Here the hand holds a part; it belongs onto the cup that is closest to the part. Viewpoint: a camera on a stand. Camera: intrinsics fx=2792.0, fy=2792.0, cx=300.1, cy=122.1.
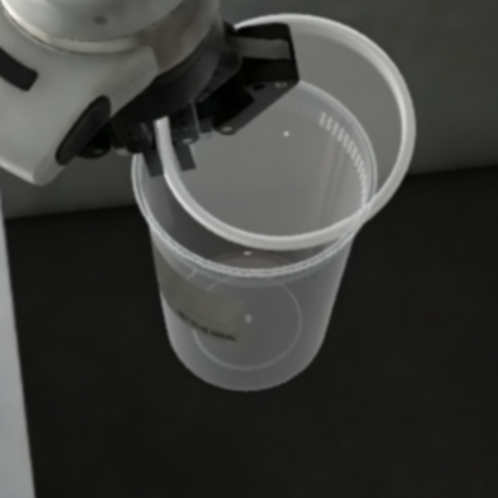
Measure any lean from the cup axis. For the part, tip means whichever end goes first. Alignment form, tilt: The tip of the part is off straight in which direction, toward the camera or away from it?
The tip is off straight by 11° away from the camera.
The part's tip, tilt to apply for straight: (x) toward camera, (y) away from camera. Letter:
x
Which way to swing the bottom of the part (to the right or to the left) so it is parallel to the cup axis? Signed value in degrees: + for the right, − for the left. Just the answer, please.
-6
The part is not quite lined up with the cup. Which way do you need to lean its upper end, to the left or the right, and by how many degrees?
To the right, 6°
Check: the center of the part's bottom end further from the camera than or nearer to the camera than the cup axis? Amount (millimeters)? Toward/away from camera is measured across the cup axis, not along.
nearer, 8 mm
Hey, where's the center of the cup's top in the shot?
(254, 170)
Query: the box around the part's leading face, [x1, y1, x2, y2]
[170, 32, 402, 240]
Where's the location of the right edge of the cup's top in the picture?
(377, 177)
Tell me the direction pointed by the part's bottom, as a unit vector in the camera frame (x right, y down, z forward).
[0.08, 0.42, 0.91]
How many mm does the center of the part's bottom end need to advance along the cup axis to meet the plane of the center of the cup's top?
44 mm
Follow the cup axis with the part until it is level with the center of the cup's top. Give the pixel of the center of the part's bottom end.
(283, 186)
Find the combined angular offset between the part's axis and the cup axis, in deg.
13°
